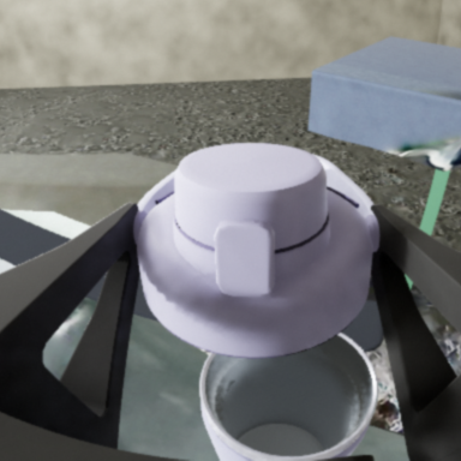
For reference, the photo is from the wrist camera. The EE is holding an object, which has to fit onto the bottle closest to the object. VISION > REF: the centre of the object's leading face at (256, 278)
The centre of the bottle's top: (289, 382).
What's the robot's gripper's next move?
Swing the object's top 2 deg right and 10 deg to the near side, pivoting on its bottom. Shift the object 13 mm right and 17 mm to the near side. Then push it straight on.

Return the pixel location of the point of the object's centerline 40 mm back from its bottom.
(253, 162)

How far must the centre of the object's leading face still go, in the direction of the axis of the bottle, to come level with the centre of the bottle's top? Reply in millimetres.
41 mm

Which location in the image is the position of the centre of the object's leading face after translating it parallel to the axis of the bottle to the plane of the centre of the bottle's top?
(256, 343)

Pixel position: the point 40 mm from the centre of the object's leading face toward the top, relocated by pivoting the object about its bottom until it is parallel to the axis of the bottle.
(256, 174)

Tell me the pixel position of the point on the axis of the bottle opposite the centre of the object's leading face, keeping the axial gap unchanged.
(297, 322)
